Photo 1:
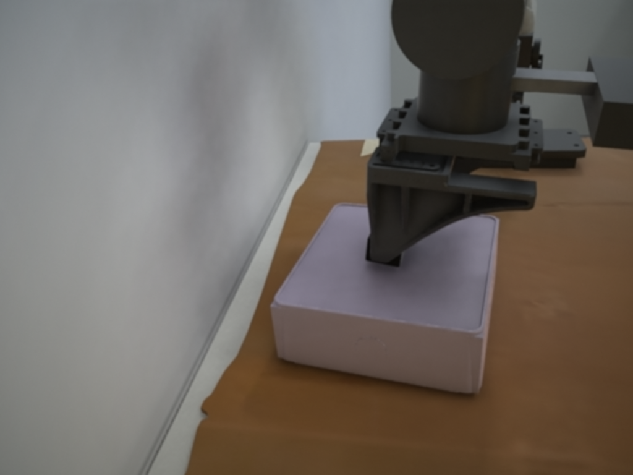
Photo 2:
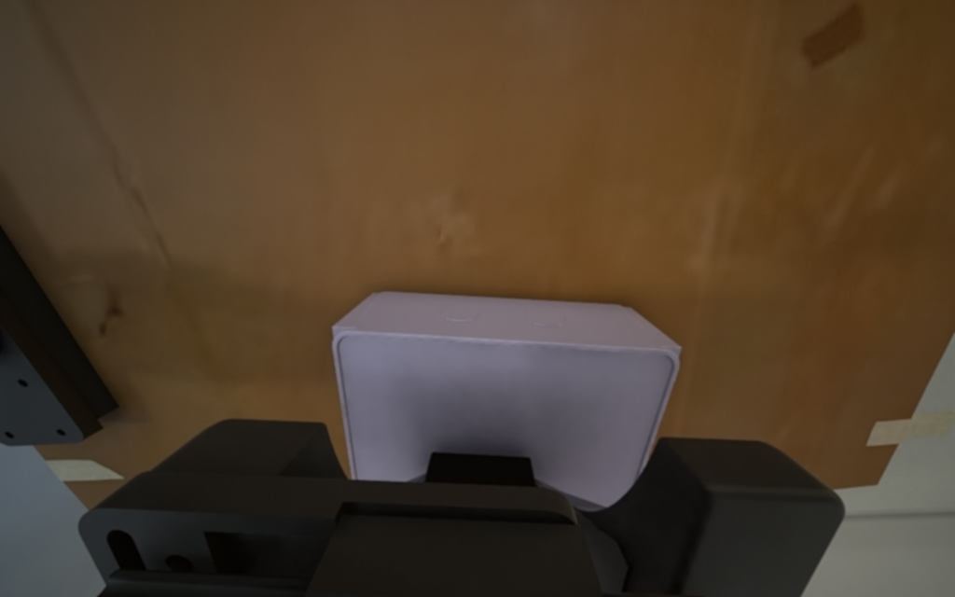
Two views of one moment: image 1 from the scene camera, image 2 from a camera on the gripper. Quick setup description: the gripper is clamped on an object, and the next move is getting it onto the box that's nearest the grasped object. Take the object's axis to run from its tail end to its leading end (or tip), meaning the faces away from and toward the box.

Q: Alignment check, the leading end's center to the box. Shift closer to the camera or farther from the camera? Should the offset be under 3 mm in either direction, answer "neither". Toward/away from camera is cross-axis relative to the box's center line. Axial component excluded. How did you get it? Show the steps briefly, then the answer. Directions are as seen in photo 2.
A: Photo 2: leading end at (479, 474), box at (494, 459)
Photo 1: leading end at (388, 247), box at (395, 256)
Let g be the gap along the axis, d the offset away from photo 2's camera, and s the offset to the right in photo 2
s ≈ -7.2 mm
In photo 2 it looks 6.4 mm out along the axis: 0.76 g + 0.64 d + 0.02 s = 6.4
In photo 1 it looks -4.8 mm across the axis (right is positive): -0.99 d - 0.16 s = -4.8
Solving: g = 3.5 mm, d = 6.0 mm
Answer: Closer

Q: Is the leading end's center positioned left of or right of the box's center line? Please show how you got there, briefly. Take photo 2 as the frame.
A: Leading end at (479, 474), box at (494, 459)
Gap along the axis ≈ 3.5 mm
Pushed straight on, it lands at (480, 467)
Its miss has a component of 13.8 px left
Scale that way ≈ 1.92 px/mm
Offset = 13.8 / 1.92 = 7.2 mm
Answer: Left

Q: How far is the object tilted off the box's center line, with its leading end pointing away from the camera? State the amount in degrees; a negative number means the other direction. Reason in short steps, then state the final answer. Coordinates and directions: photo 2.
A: Leading end at (479, 474)
10 mm back along its center line: (479, 491)
If it were straight, that would be at (479, 493)
The difference has a component of 1.8 px closer to the camera
At about 1.47 px/mm, that's 1.8 / 1.47 = 1.2 mm
Its tail end leans asin(1.2 / 10) = 7° that way, so its leading end points farther from the camera
Answer: 7
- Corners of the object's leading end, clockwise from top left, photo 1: (379, 227), (411, 233), (399, 268), (364, 261)
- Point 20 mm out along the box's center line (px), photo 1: (395, 233)
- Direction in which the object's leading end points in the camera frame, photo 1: [-0.04, 0.84, 0.54]
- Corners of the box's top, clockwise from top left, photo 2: (335, 333), (677, 353), (610, 553), (364, 534)
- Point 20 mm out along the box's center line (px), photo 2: (494, 499)
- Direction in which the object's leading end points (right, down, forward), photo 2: [0.03, -0.22, 0.97]
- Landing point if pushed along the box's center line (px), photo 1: (388, 250)

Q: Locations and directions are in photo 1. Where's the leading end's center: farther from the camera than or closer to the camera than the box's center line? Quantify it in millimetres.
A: Farther, 8.1 mm

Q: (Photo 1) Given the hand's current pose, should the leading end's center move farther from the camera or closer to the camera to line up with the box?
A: Closer
